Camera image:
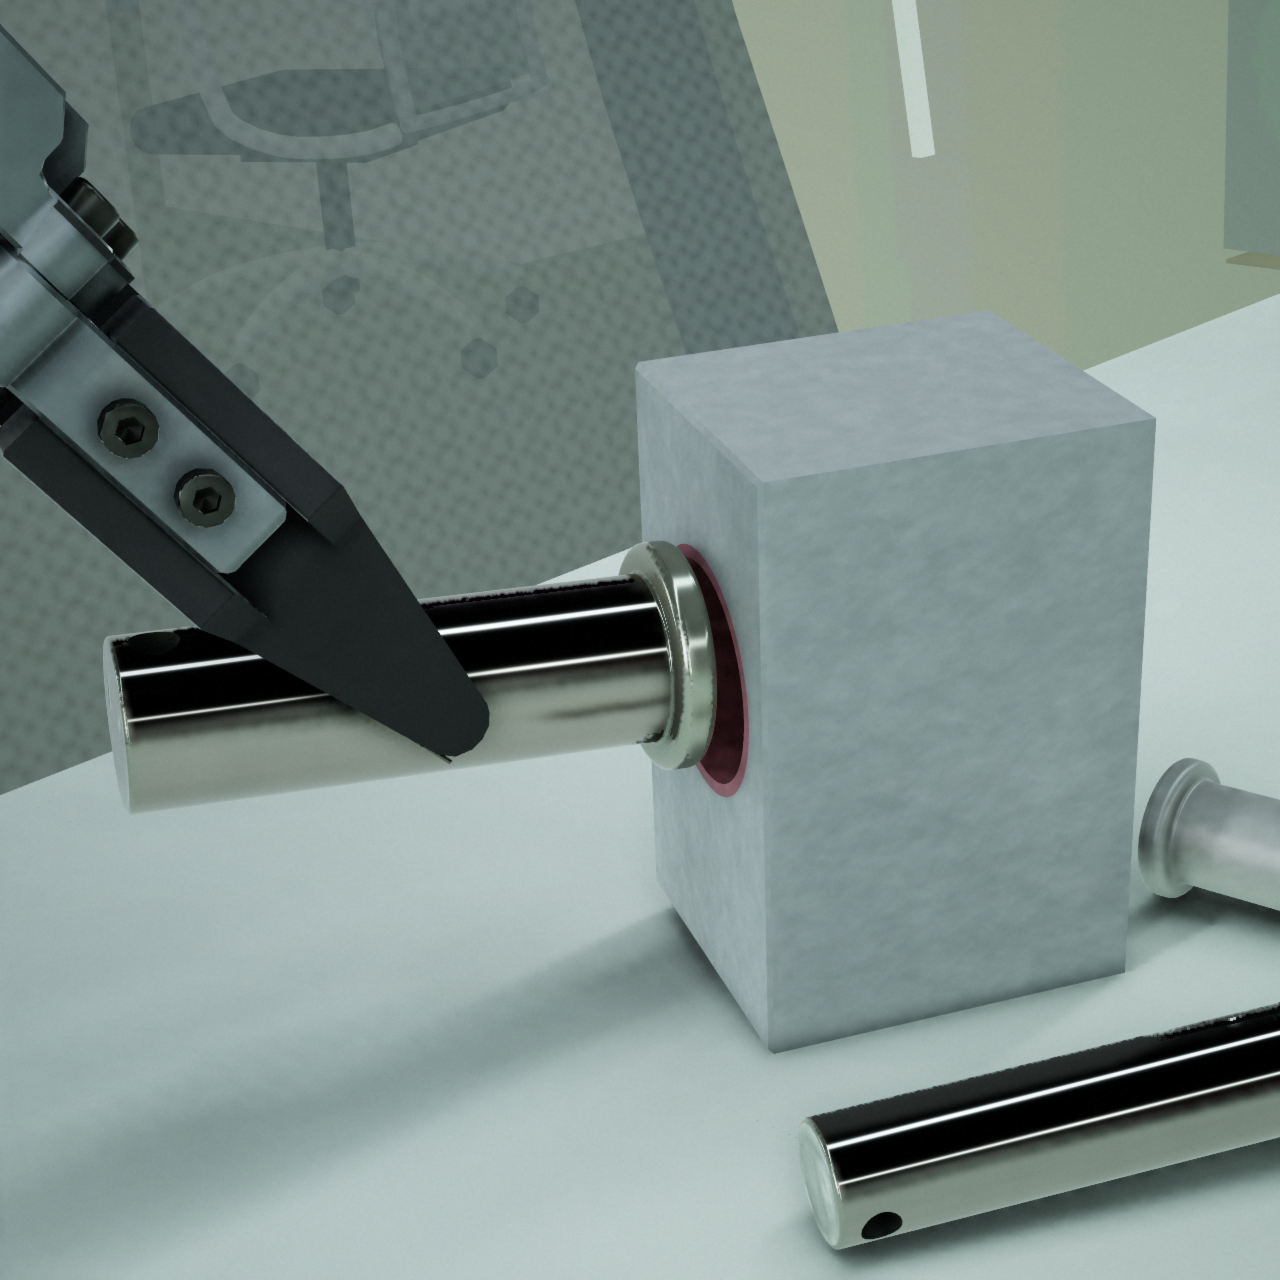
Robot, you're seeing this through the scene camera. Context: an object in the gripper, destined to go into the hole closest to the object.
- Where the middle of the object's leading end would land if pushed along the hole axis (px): (707, 648)
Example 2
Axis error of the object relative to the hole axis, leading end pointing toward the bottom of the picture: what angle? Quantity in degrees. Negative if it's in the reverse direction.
+2.8
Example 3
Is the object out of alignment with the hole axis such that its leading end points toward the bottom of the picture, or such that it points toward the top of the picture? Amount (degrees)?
Down, 2.8°
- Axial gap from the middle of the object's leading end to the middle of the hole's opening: 0.3 cm
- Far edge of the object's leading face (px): (647, 659)
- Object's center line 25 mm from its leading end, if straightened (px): (472, 691)
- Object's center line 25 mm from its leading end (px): (472, 680)
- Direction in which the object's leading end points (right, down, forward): [0.95, -0.12, 0.29]
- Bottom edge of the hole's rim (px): (724, 784)
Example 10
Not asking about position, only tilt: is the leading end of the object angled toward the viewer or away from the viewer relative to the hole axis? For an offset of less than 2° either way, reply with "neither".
neither
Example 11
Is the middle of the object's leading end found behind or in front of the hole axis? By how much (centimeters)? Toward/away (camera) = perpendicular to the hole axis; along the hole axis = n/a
In front, 0.3 cm
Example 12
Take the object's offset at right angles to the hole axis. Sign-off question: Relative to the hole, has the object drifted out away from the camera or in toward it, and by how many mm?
In toward the camera, 3 mm
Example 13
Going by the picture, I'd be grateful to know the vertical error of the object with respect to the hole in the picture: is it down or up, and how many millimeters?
Up, 2 mm
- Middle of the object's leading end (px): (680, 653)
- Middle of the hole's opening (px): (703, 670)
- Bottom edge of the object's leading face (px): (696, 766)
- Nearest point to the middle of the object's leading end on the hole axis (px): (676, 675)
